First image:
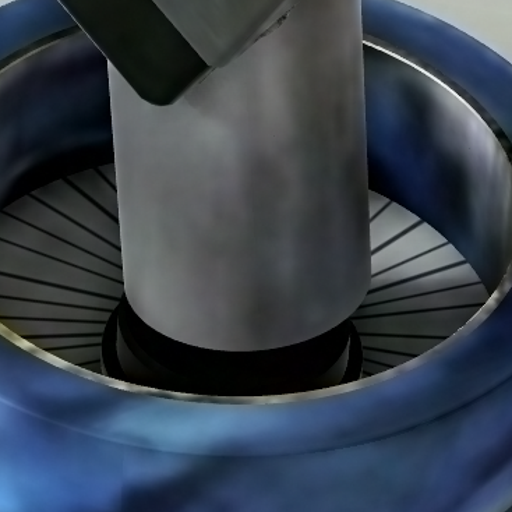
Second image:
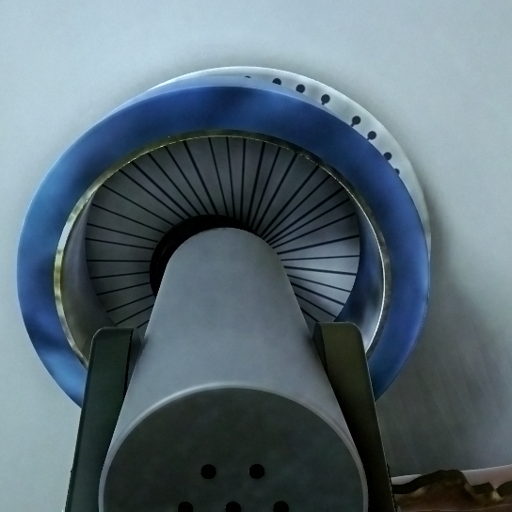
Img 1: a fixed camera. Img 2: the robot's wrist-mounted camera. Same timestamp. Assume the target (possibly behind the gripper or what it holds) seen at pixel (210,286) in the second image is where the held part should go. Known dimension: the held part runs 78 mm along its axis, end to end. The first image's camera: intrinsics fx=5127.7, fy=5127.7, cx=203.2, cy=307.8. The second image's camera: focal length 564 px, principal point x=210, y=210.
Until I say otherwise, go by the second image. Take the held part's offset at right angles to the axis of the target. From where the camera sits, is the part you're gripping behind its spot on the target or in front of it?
In front
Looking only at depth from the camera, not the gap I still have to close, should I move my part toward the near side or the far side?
Toward the far side.
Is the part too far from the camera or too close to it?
Too close to the camera, by 1.1 mm.
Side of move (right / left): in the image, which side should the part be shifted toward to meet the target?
Left
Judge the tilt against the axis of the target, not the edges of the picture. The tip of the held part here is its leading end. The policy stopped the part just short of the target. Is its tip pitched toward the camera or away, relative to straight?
Its tip is pitched away from the camera.
